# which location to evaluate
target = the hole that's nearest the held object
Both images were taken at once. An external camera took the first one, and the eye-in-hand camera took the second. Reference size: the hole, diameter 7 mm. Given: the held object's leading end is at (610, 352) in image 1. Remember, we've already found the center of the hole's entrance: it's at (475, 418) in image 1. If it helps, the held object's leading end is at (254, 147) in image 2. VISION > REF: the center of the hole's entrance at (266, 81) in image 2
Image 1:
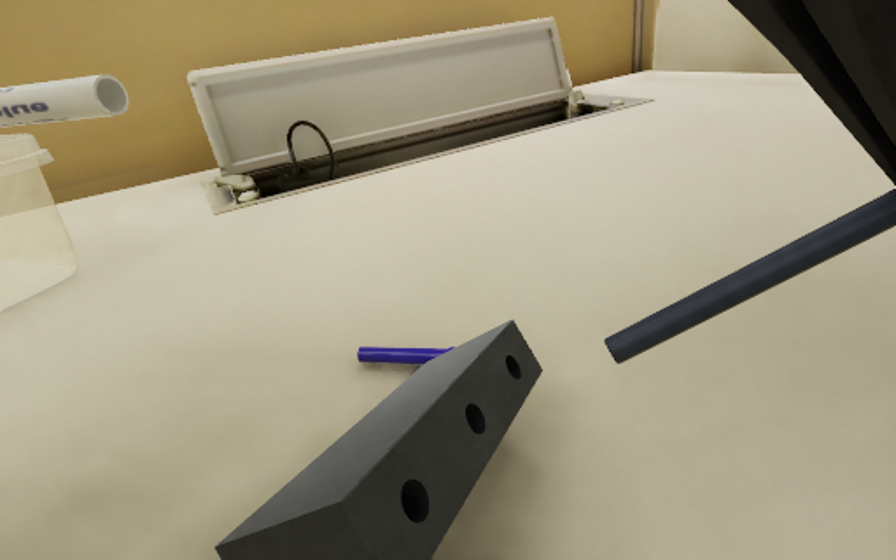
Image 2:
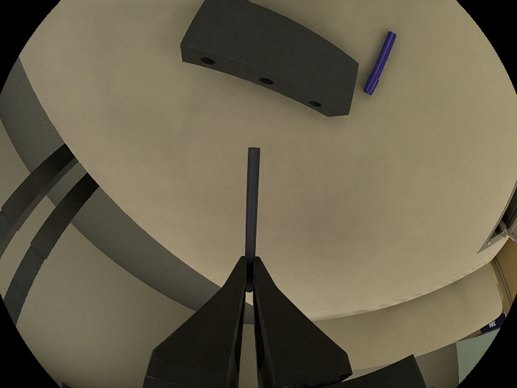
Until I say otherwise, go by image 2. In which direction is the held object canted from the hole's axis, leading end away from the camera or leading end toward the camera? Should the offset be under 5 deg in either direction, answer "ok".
ok
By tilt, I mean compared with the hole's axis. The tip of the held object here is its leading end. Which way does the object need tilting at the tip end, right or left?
Right
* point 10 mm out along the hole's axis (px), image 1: (512, 403)
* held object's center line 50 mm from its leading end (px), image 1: (875, 217)
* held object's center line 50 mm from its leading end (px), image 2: (250, 245)
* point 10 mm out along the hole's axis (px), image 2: (260, 99)
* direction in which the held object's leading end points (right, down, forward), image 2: [0.05, -0.96, -0.26]
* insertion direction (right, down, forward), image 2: [0.28, -0.94, -0.18]
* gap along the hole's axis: 32.6 mm
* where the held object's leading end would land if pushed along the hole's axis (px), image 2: (274, 83)
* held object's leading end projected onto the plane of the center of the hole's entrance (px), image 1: (479, 406)
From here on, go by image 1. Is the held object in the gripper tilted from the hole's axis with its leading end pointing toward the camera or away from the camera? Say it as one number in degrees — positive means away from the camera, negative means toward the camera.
-14
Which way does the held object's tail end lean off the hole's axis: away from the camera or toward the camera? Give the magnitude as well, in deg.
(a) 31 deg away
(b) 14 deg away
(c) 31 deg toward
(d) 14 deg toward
b
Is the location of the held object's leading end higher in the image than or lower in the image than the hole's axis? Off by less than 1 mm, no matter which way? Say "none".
higher
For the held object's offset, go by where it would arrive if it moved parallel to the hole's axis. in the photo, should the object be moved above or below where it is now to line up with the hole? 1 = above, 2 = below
2
